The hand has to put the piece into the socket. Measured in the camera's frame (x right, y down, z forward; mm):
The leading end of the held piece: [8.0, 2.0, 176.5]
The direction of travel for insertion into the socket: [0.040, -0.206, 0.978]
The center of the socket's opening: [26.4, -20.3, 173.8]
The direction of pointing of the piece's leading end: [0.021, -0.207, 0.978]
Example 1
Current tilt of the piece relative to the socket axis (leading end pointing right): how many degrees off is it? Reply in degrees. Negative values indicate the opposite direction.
-1
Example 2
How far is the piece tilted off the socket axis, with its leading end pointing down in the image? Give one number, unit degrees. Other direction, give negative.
0
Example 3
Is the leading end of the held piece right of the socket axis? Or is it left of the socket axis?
left
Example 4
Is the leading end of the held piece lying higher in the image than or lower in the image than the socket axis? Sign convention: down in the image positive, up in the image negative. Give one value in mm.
22.4
